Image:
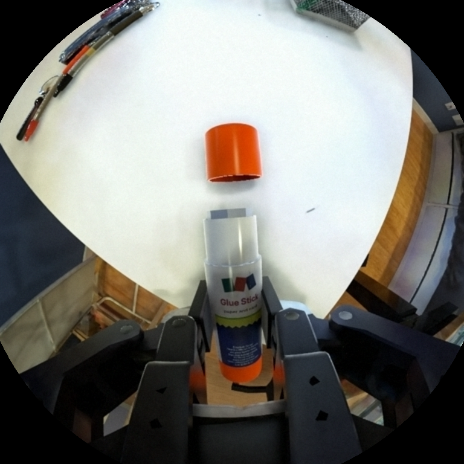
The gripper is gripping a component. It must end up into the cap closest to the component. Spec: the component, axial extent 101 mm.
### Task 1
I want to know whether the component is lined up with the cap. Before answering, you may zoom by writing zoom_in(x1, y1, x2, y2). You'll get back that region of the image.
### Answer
zoom_in(100, 140, 350, 390)
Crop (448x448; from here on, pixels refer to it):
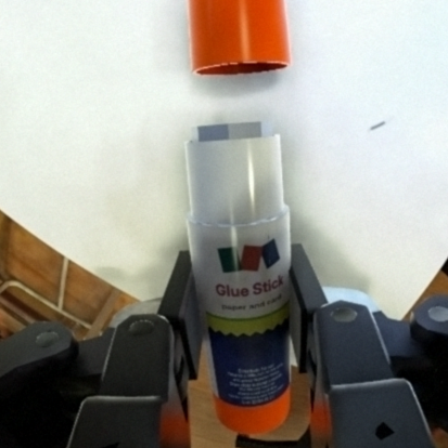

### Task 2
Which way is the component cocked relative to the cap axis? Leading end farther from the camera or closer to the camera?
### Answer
Farther

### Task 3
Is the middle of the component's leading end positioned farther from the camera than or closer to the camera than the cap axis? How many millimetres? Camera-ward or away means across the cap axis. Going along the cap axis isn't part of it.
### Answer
Unclear from this view: probably between 13 mm closer and 2 mm closer. A closer look or another angle would help.

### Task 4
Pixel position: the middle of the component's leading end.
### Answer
(231, 124)

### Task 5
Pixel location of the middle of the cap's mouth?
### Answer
(241, 69)

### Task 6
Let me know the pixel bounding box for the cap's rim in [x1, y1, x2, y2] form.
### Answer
[195, 62, 288, 74]

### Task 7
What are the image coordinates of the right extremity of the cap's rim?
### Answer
(287, 66)

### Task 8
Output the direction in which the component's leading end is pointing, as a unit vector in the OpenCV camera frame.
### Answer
[-0.07, -0.99, -0.11]

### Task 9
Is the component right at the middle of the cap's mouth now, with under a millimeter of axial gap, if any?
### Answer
No

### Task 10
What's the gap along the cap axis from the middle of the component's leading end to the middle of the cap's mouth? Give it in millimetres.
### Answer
15 mm

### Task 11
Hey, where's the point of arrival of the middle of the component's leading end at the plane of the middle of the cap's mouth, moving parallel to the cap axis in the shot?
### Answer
(226, 67)
